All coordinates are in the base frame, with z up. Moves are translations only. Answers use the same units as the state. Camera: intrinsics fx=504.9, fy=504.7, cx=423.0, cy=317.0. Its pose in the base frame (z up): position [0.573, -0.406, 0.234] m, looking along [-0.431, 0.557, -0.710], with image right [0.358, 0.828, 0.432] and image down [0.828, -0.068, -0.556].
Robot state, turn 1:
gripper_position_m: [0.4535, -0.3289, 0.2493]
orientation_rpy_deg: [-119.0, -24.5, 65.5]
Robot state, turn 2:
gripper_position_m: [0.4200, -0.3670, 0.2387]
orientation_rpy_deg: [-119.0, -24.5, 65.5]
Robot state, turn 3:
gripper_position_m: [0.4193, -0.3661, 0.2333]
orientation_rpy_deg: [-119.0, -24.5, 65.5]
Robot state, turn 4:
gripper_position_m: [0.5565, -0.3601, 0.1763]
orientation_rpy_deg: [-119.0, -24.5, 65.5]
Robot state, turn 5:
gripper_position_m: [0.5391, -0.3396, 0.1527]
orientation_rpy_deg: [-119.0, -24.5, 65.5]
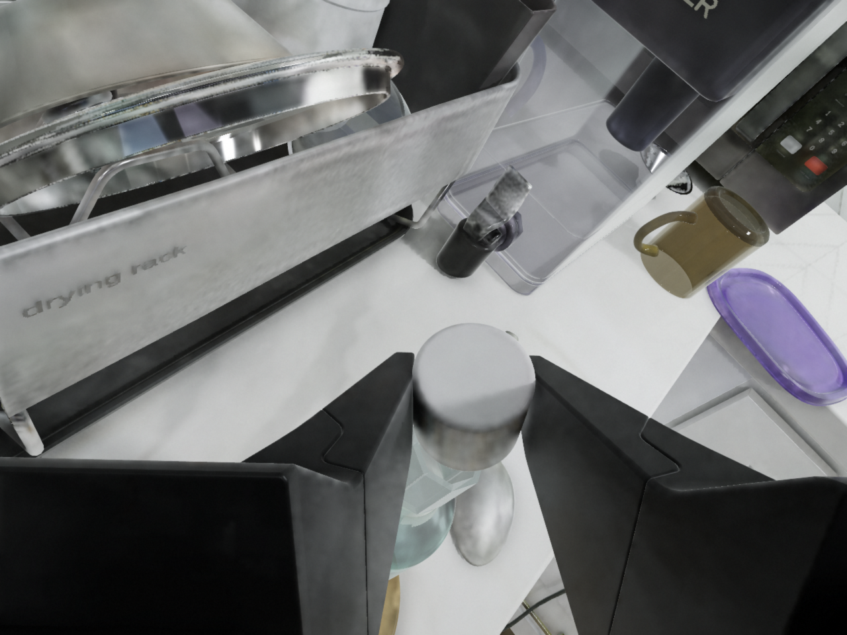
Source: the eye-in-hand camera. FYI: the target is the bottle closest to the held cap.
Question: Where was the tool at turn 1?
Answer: [0.4535, -0.3289, 0.2493]
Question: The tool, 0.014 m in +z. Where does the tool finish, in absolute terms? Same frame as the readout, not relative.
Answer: [0.5391, -0.3396, 0.1667]
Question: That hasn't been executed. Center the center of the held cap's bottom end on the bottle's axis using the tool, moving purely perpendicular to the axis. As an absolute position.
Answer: [0.5430, -0.3419, 0.1527]
